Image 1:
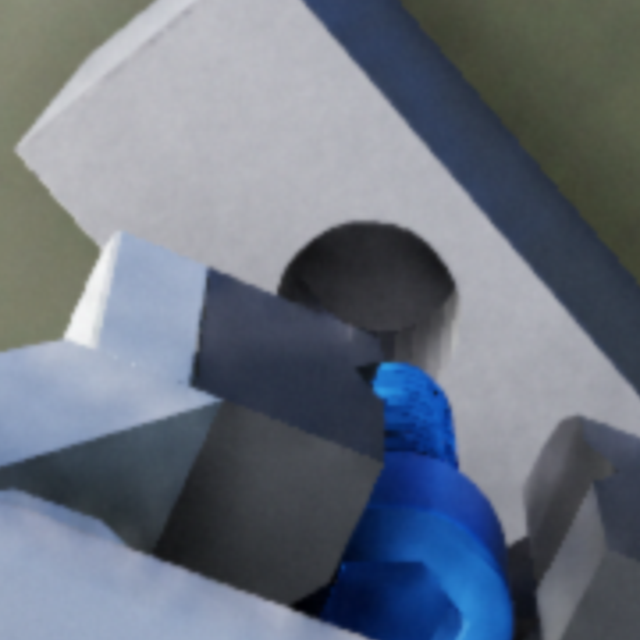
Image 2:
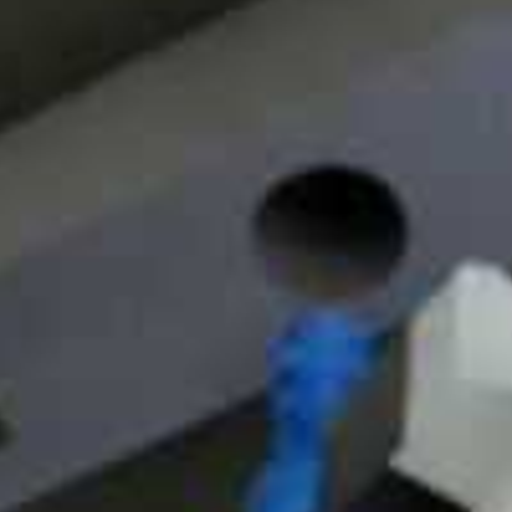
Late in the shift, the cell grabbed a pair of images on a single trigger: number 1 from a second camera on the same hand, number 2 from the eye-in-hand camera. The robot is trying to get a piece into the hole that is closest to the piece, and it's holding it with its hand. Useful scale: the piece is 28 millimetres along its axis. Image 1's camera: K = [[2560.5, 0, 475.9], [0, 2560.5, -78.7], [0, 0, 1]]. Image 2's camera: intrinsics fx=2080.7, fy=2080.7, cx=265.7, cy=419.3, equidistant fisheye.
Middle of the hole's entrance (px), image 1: (368, 315)
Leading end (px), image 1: (387, 421)
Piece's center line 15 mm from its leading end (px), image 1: (389, 522)
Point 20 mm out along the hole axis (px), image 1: (349, 419)
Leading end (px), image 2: (325, 357)
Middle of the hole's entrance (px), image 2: (329, 234)
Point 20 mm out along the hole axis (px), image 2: (348, 352)
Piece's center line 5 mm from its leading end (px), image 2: (328, 393)
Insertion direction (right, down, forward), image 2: [-0.05, -0.51, 0.86]
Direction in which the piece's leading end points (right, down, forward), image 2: [-0.02, -0.55, 0.83]
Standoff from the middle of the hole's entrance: 17.4 mm
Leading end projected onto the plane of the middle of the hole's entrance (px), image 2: (311, 254)
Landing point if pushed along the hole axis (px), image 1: (399, 331)
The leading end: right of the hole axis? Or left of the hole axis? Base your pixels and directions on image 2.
Left
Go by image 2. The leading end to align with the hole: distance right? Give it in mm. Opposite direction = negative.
1.7
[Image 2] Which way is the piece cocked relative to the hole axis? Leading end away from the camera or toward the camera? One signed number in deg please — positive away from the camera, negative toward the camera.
-2.6
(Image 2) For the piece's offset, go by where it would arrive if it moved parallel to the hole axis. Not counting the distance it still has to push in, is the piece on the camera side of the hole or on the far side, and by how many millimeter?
On the far side, 1.6 mm.
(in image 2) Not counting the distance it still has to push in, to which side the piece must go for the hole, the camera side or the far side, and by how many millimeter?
To the camera side, 1.6 mm.
